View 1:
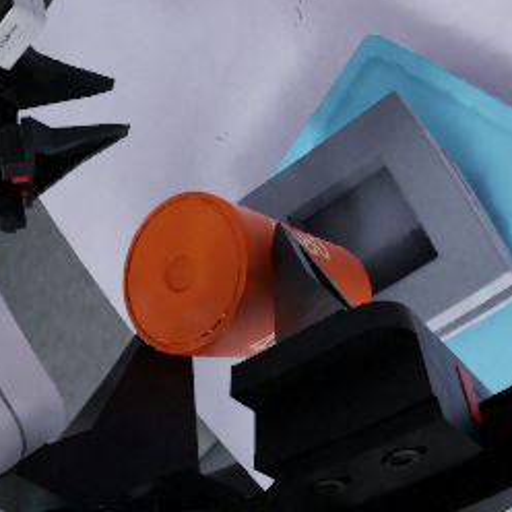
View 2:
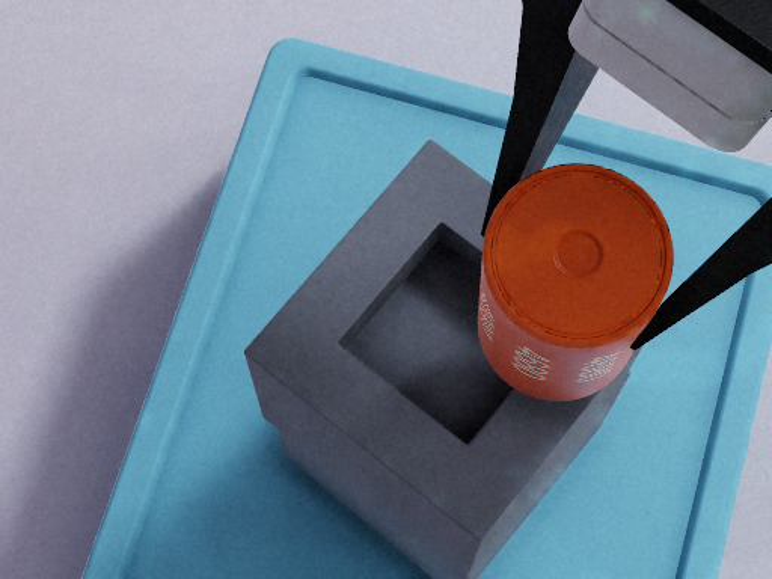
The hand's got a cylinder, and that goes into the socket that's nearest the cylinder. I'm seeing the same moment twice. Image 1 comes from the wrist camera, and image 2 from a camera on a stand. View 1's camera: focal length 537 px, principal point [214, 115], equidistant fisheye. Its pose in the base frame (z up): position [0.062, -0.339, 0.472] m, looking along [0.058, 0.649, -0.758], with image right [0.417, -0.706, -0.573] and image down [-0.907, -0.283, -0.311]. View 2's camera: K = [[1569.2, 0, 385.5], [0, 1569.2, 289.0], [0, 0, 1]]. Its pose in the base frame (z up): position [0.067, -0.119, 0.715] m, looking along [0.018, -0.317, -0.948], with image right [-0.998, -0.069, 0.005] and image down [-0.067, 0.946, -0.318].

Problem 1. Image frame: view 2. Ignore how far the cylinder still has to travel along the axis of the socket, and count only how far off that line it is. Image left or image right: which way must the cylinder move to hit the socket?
Image left
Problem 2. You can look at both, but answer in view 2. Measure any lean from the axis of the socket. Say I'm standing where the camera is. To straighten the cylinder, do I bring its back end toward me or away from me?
Away
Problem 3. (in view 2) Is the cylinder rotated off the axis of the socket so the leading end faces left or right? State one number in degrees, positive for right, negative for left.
1
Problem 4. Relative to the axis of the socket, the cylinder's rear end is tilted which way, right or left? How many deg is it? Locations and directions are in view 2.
left, 1 degree
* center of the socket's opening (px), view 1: [357, 235]
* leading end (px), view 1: [317, 301]
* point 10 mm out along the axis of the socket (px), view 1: [348, 232]
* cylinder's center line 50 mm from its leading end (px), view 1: [243, 286]
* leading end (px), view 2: [556, 323]
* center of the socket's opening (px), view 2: [454, 330]
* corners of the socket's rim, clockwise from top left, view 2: [441, 220], [571, 318], [467, 446], [336, 343]
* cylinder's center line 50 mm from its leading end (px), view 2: [569, 283]
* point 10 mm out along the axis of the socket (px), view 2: [455, 320]
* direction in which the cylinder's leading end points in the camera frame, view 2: [0.04, 0.23, 0.97]
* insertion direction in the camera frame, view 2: [0.00, 0.32, 0.95]
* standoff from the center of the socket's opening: 10.9 mm
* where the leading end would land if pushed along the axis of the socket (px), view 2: [552, 334]
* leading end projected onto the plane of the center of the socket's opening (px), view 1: [328, 301]
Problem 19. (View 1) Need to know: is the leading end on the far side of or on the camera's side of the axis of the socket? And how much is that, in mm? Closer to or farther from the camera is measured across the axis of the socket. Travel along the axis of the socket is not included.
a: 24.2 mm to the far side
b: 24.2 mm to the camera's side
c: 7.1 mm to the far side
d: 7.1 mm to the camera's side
c
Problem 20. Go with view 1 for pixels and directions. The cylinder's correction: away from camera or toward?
Toward the camera.
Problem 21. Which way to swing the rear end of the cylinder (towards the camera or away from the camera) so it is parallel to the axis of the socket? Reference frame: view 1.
towards
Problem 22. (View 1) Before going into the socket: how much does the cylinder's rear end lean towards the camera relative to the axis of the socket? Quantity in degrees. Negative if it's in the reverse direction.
-4
